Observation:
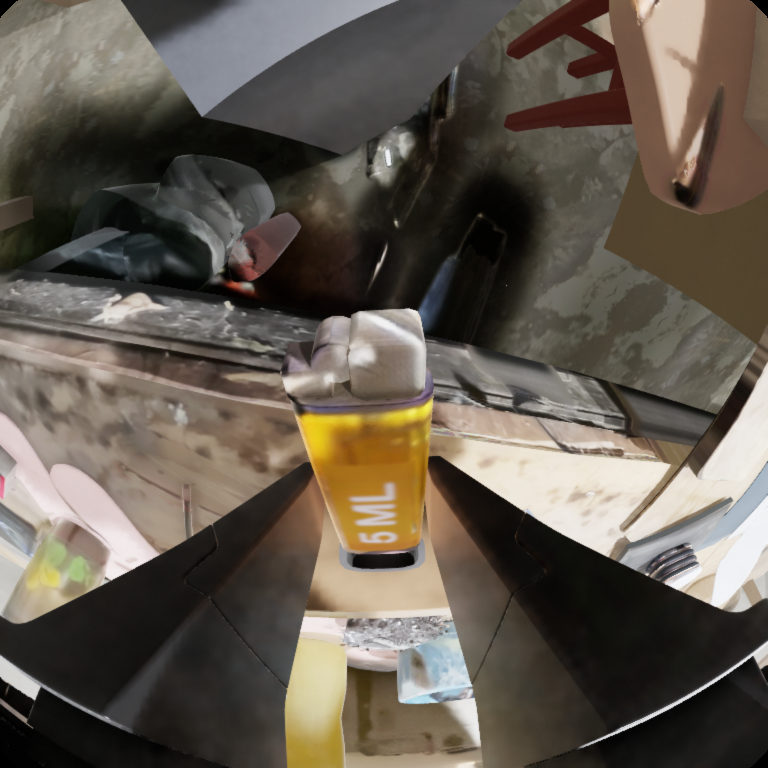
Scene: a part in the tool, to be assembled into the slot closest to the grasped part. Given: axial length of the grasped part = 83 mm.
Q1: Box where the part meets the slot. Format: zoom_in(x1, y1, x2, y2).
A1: zoom_in(290, 260, 650, 620)
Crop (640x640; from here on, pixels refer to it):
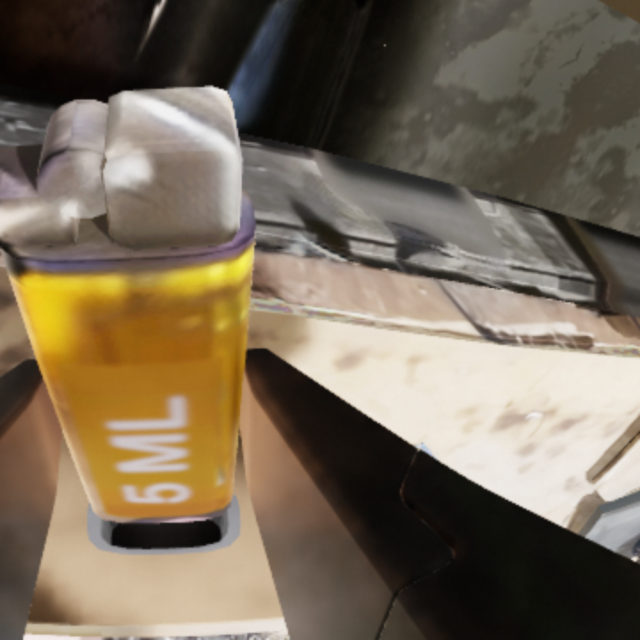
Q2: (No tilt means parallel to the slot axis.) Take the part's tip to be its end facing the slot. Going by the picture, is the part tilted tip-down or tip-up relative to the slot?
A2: tip-down
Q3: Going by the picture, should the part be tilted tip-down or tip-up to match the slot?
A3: tip-up
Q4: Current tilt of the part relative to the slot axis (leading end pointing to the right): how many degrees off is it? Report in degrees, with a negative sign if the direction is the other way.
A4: 1
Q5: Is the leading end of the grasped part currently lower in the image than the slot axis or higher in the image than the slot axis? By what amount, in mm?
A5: lower, 0.1 mm
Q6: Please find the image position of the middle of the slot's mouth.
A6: [163, 519]
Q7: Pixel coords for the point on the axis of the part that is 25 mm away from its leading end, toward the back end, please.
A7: [153, 435]
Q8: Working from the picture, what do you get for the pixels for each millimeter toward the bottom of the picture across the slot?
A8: 4.4
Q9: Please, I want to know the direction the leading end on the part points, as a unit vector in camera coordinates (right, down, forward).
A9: [0.04, 0.73, 0.68]
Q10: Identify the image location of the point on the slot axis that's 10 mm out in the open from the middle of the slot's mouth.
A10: [162, 507]
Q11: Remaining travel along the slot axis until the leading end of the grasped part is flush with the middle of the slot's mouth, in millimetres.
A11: Unclear when looking along the axis: roughly 12 to 28 mm. A side view would help.
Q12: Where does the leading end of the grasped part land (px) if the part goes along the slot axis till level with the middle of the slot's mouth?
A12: [164, 519]
